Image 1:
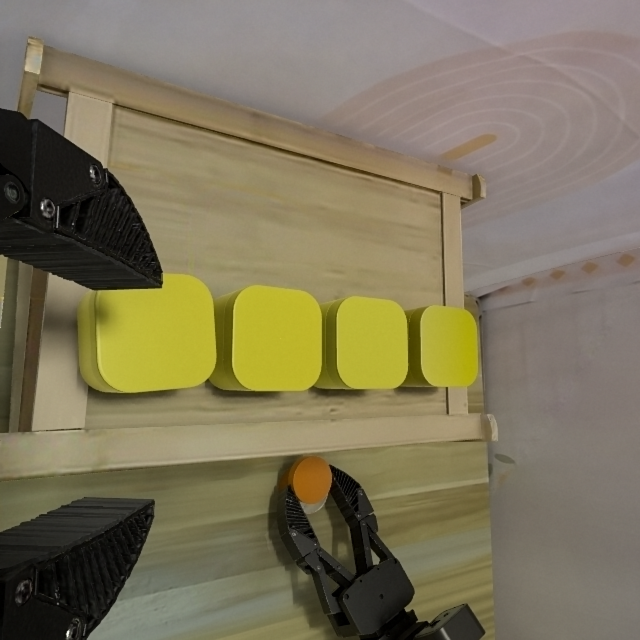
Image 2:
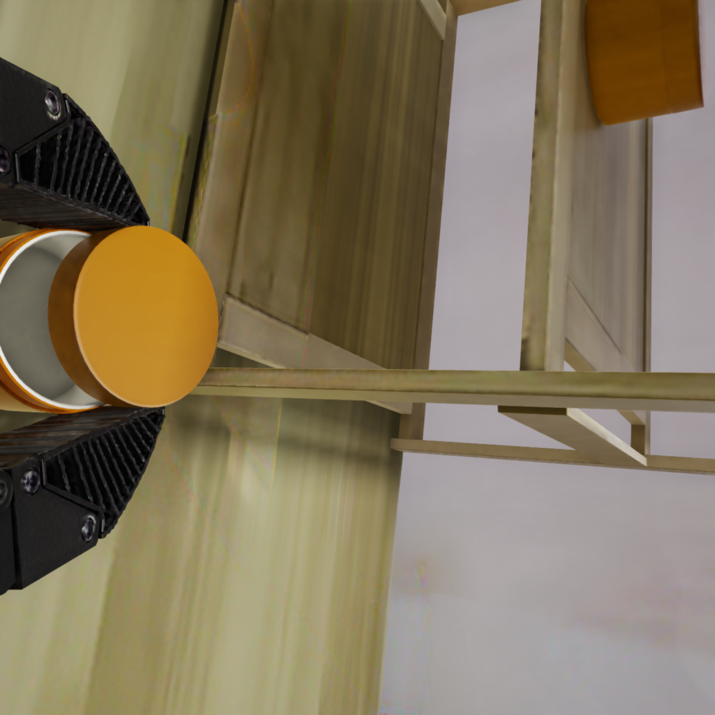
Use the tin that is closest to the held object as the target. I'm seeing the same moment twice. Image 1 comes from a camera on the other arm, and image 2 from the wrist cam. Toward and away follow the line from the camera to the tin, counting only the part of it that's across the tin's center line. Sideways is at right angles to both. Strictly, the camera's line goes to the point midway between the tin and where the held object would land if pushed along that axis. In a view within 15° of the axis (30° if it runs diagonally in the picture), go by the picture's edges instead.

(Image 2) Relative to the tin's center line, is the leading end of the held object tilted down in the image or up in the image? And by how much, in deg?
1° up

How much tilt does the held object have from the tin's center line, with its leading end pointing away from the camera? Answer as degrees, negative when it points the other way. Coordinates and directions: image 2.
0

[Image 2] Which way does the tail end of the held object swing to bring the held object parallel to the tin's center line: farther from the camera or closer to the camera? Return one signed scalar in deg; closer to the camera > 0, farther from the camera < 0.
0

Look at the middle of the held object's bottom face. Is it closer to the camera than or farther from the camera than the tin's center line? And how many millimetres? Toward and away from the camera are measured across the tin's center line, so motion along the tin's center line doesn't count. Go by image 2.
15 mm farther

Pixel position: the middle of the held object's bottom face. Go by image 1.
(307, 478)

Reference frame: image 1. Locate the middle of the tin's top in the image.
(310, 491)

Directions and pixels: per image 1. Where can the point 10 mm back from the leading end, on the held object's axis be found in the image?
(312, 479)

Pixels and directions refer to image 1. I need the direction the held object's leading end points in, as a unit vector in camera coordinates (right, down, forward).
[-0.56, 0.12, 0.82]

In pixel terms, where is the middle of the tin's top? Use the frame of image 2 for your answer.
(81, 320)

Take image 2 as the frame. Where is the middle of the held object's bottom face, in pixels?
(129, 318)

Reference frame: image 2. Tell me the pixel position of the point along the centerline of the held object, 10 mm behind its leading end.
(153, 317)

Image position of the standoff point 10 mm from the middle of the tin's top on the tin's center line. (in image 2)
(105, 318)

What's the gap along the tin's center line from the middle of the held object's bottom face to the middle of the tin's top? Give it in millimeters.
2 mm

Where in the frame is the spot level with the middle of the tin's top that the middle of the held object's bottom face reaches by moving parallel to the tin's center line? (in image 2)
(126, 319)

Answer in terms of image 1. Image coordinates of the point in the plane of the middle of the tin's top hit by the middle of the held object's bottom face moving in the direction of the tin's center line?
(307, 478)
